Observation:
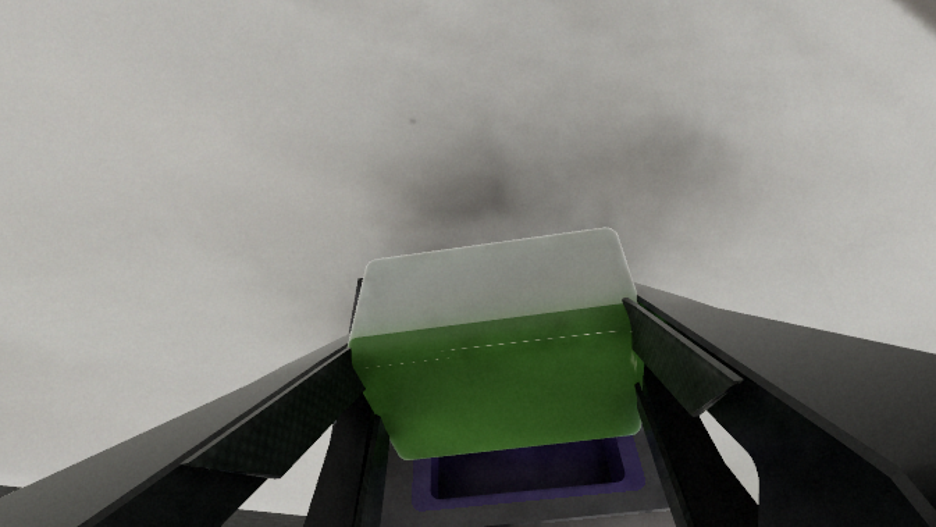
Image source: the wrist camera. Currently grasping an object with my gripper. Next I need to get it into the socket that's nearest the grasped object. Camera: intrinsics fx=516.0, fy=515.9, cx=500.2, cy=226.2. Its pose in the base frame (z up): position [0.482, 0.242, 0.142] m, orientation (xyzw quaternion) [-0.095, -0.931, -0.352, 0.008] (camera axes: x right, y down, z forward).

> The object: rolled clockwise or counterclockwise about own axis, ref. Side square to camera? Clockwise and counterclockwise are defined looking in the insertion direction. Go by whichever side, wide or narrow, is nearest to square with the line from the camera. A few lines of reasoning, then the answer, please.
Across its leading end, its midline runs from [406, 409] to [627, 383]
Square to the camera, that would run from [405, 424] to [623, 369]
So it's rolled about 8° clockwise
Answer: clockwise
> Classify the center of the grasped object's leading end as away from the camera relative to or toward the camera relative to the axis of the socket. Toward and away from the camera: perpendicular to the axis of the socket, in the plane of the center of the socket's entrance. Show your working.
Leading end at [515, 396], socket at [523, 441]
Gap along the axis ≈ 36.9 mm
Pushed straight in, it lands at [516, 467]
Its miss has a component of 26.8 px toward the camera
Scale that way ≈ 3.49 px/mm
Offset = 26.8 / 3.49 = 7.7 mm
Answer: toward
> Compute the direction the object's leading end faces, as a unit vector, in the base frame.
[0.03, 1.00, 0.03]
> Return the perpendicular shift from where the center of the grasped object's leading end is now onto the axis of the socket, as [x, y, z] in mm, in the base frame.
[-2.8, 0.4, -7.4]
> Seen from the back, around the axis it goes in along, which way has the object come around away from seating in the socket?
Clockwise
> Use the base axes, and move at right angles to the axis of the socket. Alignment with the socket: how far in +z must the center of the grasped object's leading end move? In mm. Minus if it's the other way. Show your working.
Move right ≈ 2.0 mm, along [-0.98, 0.14, 0.10]
Move away from the camera ≈ 7.7 mm, along [-0.10, 0.02, -0.99]
z: 2.0 × 0.1 + 7.7 × -0.99 = -7.4 mm
Answer: -7.4
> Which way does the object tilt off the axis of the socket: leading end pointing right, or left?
right
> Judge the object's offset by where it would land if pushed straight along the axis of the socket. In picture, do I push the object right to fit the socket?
Yes
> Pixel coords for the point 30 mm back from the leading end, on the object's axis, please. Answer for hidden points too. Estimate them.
[495, 311]
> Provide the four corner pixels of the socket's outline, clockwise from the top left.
[432, 405], [603, 390], [627, 481], [430, 500]
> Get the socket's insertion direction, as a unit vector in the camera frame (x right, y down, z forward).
[0.03, 0.75, 0.66]
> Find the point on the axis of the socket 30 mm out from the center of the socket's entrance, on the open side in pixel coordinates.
[523, 383]
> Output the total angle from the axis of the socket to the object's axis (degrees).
7 degrees
